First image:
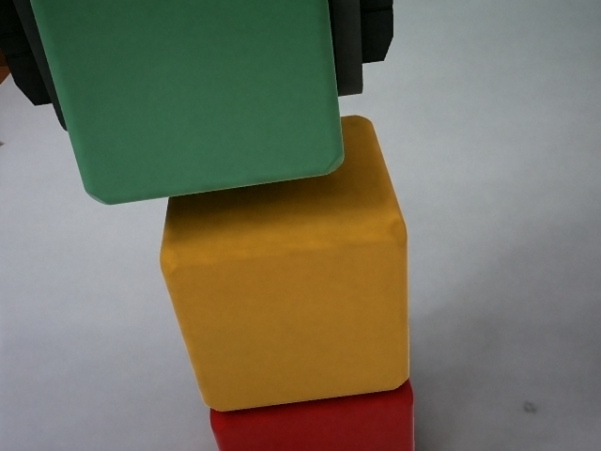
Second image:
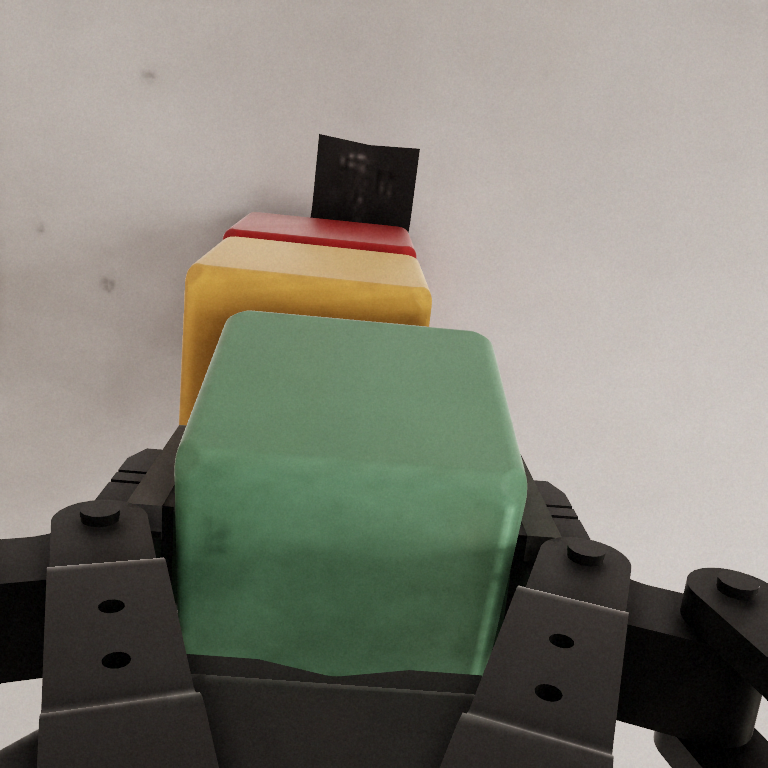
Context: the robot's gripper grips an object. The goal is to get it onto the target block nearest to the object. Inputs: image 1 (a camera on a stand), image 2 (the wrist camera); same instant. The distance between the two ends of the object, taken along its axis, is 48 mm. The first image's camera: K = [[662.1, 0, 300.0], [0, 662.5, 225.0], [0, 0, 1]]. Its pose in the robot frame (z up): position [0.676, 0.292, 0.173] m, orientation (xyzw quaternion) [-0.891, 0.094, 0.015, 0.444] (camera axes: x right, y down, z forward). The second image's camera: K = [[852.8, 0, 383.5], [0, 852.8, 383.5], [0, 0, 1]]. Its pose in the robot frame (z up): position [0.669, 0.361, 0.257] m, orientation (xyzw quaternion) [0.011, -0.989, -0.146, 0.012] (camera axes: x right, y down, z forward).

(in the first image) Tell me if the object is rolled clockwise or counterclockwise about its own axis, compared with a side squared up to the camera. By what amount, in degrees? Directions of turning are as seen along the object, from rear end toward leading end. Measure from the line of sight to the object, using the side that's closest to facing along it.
Clockwise, 6°

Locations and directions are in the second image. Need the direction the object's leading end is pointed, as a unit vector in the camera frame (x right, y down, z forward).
[0.00, -0.49, 0.87]

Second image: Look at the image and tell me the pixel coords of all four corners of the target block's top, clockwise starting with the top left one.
(185, 266), (433, 292), (404, 516), (174, 495)

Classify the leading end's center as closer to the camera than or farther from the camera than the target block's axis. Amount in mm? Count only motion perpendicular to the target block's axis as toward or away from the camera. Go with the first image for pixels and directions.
Farther, 5 mm

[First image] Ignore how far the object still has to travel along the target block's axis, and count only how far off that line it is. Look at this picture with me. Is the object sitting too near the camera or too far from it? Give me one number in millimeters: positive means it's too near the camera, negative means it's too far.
-5 mm

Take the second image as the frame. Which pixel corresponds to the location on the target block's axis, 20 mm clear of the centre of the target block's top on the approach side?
(291, 432)

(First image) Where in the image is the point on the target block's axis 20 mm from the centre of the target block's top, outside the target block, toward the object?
(263, 89)

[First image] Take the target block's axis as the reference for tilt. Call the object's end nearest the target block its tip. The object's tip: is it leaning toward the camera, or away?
toward

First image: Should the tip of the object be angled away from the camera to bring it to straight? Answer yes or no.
yes

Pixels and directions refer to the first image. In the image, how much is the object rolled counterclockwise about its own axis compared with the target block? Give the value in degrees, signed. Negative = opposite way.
1

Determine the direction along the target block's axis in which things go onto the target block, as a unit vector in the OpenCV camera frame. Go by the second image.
[-0.02, -0.29, 0.96]

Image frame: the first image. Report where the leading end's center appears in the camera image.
(223, 152)

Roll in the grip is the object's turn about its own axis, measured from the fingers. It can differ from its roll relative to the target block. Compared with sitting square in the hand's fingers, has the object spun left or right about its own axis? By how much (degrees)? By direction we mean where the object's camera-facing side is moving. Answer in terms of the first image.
Left, 1°

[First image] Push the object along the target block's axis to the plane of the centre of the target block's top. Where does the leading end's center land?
(228, 172)

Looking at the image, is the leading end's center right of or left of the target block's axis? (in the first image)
Left

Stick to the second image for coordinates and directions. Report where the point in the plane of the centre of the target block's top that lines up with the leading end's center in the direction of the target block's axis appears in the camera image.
(351, 419)

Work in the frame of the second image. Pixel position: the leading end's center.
(350, 428)

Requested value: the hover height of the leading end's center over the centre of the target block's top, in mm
5 mm

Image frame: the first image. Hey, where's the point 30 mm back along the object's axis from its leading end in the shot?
(196, 7)

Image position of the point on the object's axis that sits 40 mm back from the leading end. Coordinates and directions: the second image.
(342, 568)

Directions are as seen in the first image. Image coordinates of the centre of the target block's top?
(276, 174)

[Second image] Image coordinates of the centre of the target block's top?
(299, 397)
